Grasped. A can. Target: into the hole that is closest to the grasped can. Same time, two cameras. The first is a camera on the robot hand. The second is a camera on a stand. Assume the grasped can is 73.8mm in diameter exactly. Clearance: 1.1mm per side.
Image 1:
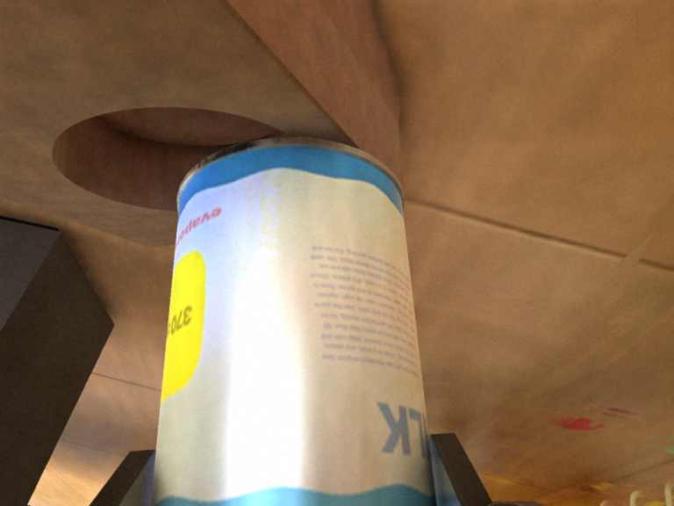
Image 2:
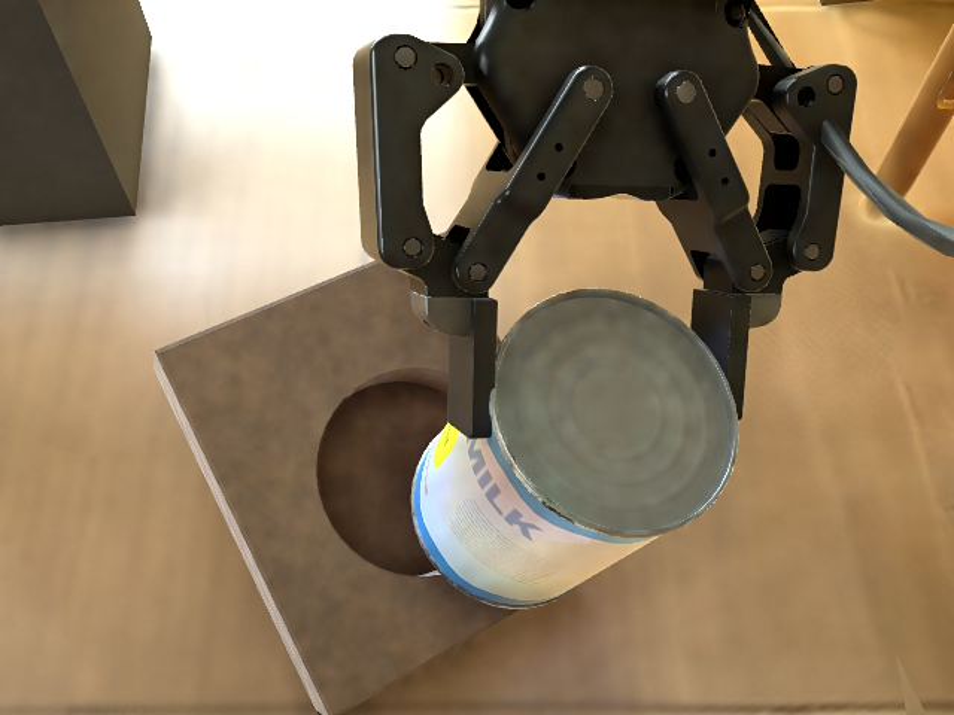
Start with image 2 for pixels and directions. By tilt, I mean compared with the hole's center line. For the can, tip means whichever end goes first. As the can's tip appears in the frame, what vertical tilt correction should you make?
Tip tilted up
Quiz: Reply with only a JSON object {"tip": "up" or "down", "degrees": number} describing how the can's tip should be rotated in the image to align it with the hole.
{"tip": "up", "degrees": 12}
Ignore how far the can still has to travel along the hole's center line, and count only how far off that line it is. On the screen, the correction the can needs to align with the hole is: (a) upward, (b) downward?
(a) upward
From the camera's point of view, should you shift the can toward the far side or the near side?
The near side
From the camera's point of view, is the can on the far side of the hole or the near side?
The far side
